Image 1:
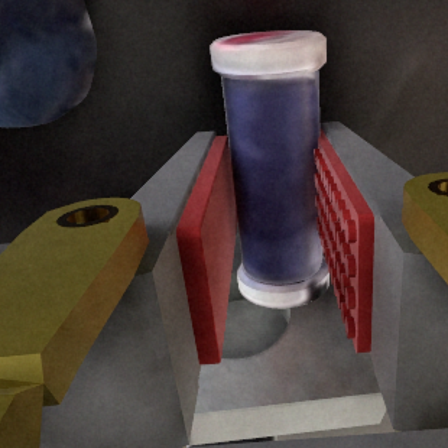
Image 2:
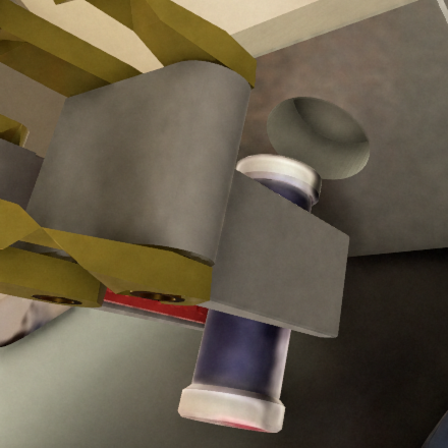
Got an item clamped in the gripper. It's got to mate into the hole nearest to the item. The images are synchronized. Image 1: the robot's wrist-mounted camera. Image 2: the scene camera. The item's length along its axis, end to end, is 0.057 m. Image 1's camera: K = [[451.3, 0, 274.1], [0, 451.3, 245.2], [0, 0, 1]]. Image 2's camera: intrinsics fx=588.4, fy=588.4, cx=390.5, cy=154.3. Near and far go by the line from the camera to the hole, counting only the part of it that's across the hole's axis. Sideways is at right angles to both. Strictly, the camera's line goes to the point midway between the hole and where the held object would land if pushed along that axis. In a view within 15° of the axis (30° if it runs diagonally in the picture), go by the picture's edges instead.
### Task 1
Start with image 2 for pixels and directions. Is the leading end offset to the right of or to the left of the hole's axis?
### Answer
Left

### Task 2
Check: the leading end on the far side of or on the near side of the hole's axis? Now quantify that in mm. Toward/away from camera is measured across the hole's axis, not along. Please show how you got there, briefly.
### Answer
Image 2: leading end at (278, 173), hole at (317, 140)
Image 1: leading end at (284, 284), hole at (236, 312)
Let g be the gap along the axis, d the offset away from image 2's camera, and s the offset to the right in image 2
s ≈ -3.2 mm
In image 2 it looks 12.1 mm out along the axis: 0.73 g + 0.68 d + 0.01 s = 12.1
In image 1 it looks 13.3 mm across the axis (right is positive): 0.92 d - 0.4 s = 13.3
Solving: g = 4.4 mm, d = 13.1 mm
Answer: 13.1 mm to the far side

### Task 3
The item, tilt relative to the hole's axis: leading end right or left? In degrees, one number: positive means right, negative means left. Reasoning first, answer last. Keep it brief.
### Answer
Leading end at (278, 173)
50 mm back along its center line: (221, 382)
If it were straight, that would be at (160, 344)
The difference has a component of 74.0 px right
At about 5.03 px/mm, that's 74.0 / 5.03 = 14.7 mm
Its tail end leans asin(14.7 / 50) = 17° that way, so its leading end points left
Answer: -17

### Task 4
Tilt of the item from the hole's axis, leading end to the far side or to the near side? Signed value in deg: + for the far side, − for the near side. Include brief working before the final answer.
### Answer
If it were straight, the item would be seen about 52° from end-on
It's seen about 65° from end-on
Its tail end leans 65 - 52 = 13° to the far side, so its leading end points to the near side
Answer: -13

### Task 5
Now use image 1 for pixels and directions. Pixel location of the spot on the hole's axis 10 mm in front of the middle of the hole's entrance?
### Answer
(232, 292)

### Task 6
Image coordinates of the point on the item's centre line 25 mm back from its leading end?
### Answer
(278, 195)

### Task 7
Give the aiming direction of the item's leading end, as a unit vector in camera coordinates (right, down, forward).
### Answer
[0.06, 0.85, 0.53]

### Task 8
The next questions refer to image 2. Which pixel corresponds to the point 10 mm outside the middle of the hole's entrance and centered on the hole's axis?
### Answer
(299, 167)

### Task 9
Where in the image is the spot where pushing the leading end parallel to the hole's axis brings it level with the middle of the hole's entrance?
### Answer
(286, 162)

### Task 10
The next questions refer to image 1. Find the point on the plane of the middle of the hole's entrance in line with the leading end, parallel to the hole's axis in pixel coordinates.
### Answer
(284, 293)
